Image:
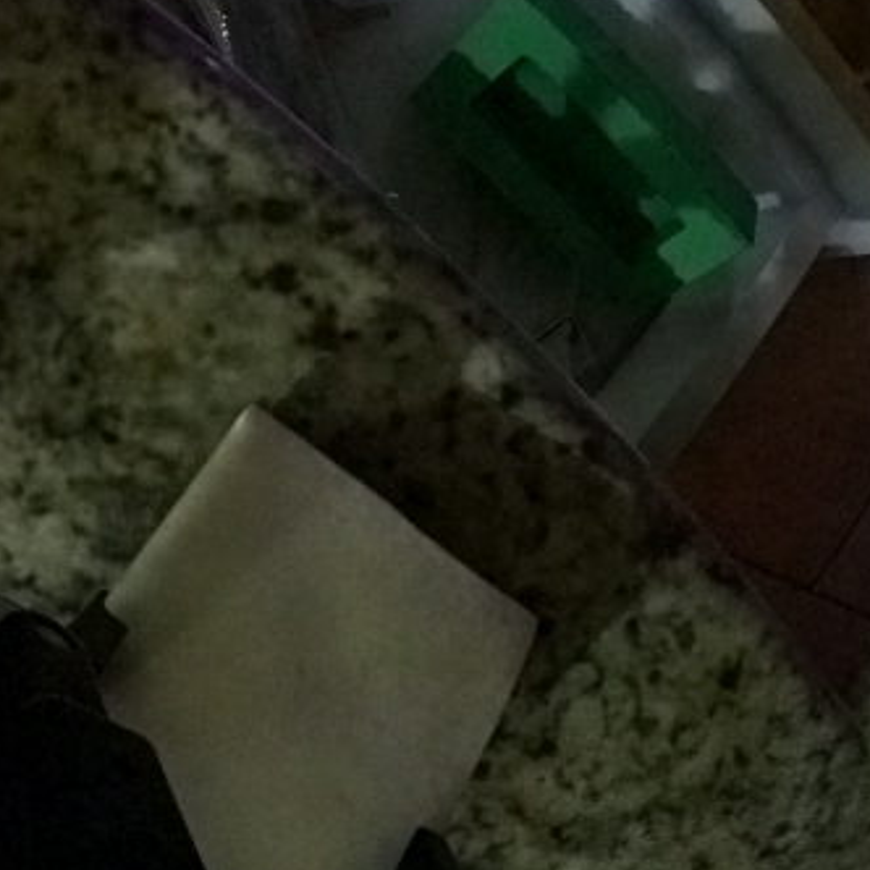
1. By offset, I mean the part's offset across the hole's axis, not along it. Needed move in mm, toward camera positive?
4.1 mm

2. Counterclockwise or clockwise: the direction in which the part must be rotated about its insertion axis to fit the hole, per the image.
clockwise

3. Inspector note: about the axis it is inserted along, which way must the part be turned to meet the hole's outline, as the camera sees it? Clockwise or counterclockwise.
clockwise
